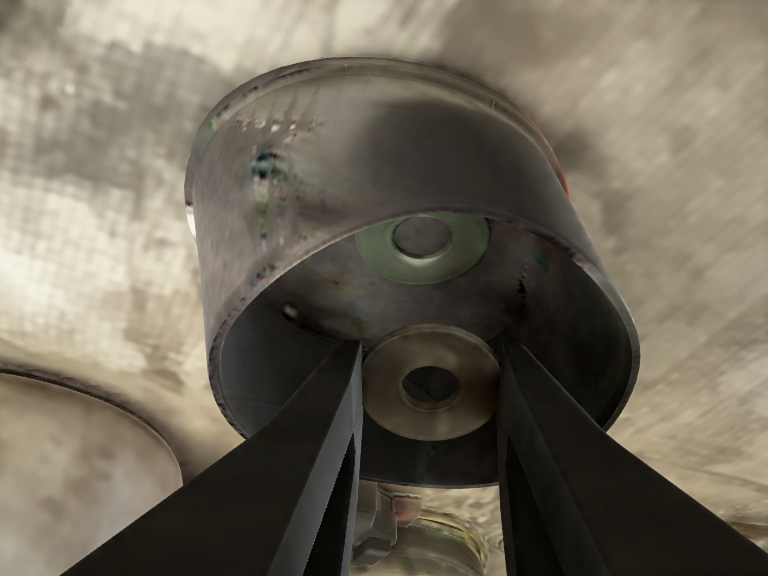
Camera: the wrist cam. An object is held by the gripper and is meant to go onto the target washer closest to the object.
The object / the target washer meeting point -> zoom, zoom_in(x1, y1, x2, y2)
zoom_in(210, 170, 550, 510)
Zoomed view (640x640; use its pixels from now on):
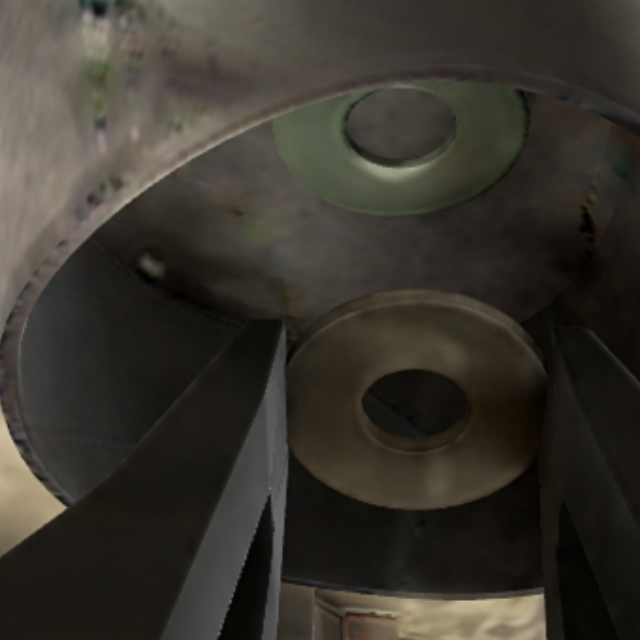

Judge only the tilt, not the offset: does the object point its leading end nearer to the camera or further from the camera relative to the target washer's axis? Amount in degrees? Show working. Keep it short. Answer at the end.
If it were straight, the object would be seen about 54° from end-on
It's seen about 41° from end-on
Its tail end leans 54 - 41 = 13° nearer to the camera, so its leading end points further from the camera
Answer: 13° further

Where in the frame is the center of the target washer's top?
x=401, y=129

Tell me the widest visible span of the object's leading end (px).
275

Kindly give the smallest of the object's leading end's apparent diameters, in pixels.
207

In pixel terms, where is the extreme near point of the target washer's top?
x=397, y=28

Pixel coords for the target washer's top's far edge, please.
x=404, y=218

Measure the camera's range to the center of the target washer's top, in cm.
14.1 cm

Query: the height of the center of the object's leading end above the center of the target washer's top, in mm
33.3

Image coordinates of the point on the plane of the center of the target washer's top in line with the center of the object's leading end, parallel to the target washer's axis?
x=405, y=130

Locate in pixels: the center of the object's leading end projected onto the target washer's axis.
x=409, y=395
